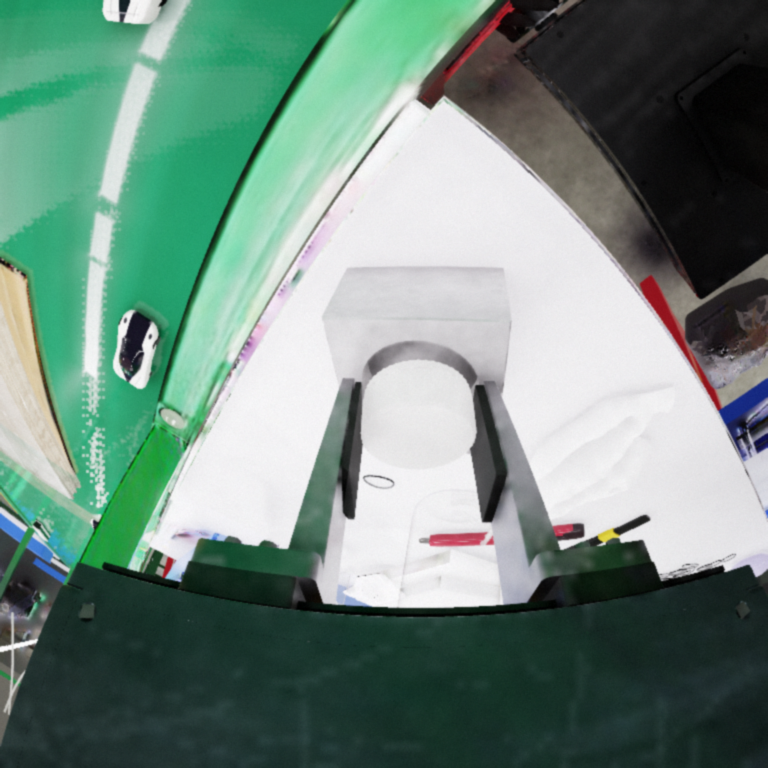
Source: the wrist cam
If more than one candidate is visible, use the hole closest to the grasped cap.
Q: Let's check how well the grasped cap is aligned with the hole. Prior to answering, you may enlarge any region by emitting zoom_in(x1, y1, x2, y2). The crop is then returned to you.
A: zoom_in(310, 250, 540, 480)
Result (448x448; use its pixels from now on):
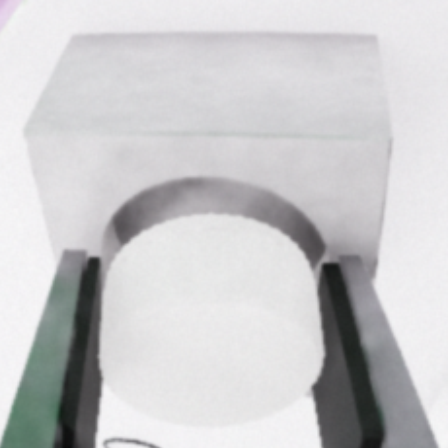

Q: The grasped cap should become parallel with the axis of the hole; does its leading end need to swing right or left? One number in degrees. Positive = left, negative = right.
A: -8

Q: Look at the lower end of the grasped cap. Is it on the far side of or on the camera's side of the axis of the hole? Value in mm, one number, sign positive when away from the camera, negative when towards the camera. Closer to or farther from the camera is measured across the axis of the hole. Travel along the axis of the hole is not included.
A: 2.4

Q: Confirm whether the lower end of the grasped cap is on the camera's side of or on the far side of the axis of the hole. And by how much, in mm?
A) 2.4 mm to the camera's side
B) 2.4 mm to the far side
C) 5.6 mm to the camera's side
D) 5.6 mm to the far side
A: B

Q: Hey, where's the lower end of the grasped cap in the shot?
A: (209, 289)

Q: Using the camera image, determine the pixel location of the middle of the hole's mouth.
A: (214, 267)

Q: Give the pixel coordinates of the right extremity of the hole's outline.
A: (327, 285)

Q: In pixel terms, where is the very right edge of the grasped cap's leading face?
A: (311, 294)

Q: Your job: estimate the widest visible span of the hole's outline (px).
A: 230

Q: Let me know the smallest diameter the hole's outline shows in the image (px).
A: 164

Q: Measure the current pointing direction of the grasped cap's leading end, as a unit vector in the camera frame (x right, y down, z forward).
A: [0.03, -0.72, 0.69]

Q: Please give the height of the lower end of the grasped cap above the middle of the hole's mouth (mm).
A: 3.4

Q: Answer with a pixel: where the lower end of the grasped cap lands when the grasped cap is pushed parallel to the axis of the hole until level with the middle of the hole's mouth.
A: (211, 276)

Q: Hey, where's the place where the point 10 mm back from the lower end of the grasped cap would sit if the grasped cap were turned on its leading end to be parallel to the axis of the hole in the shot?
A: (203, 330)
